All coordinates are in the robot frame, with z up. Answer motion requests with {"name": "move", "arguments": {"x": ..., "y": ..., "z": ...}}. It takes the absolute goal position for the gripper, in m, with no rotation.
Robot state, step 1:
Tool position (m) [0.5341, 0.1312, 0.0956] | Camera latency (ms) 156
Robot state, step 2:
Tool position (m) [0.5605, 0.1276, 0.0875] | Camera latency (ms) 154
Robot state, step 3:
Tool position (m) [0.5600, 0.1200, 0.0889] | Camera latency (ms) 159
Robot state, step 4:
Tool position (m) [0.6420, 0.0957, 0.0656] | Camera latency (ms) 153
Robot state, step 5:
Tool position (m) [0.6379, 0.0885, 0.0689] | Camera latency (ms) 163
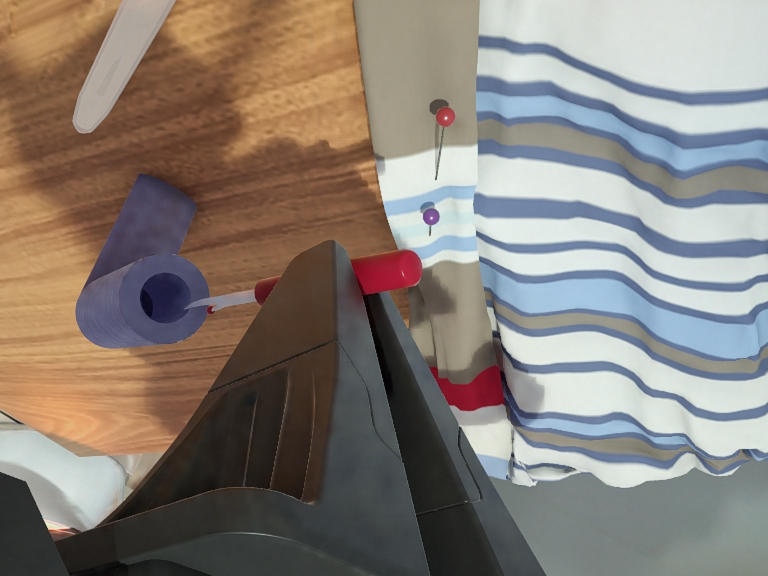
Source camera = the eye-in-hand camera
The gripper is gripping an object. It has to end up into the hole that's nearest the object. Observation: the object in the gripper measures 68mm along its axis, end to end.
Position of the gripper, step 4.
[0.6420, 0.0957, 0.0656]
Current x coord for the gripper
0.6379
